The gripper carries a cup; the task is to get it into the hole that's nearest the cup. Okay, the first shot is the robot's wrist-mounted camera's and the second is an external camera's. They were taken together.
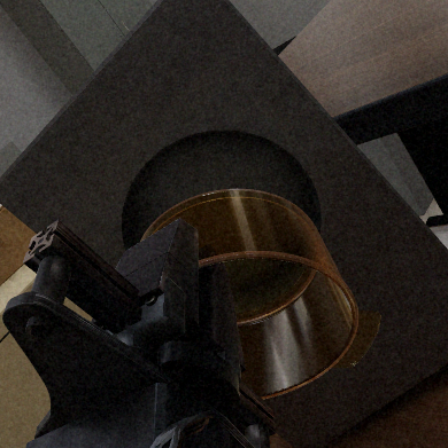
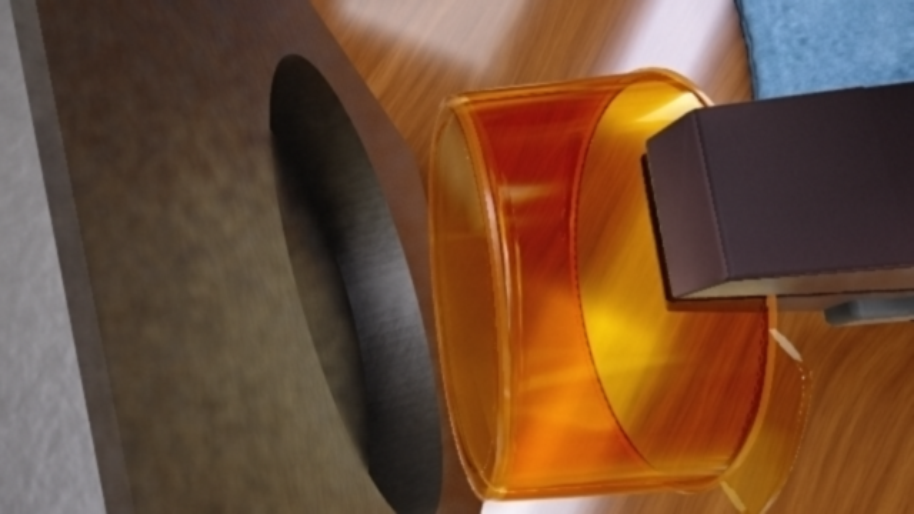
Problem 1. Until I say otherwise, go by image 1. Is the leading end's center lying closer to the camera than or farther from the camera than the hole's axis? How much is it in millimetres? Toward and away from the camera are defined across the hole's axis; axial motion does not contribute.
10.4 mm farther
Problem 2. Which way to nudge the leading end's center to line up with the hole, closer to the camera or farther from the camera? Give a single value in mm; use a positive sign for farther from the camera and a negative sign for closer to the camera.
-10.4
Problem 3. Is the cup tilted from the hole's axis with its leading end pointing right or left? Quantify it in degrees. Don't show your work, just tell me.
1 degree left
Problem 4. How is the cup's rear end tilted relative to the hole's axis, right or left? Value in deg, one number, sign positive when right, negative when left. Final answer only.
1
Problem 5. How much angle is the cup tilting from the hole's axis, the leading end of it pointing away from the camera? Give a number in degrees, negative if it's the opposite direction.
-18
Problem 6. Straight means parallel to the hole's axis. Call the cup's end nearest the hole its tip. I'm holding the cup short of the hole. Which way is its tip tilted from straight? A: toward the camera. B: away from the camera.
A
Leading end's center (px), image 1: (227, 263)
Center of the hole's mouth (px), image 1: (220, 229)
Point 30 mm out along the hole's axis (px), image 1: (225, 259)
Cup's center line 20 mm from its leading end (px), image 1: (233, 298)
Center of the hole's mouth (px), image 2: (375, 284)
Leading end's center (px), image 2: (454, 295)
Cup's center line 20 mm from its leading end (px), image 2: (551, 287)
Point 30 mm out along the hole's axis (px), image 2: (529, 240)
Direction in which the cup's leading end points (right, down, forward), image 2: [-0.98, 0.08, -0.16]
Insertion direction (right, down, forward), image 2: [-0.96, 0.28, 0.08]
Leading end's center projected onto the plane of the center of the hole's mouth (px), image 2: (392, 313)
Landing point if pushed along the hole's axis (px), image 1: (225, 250)
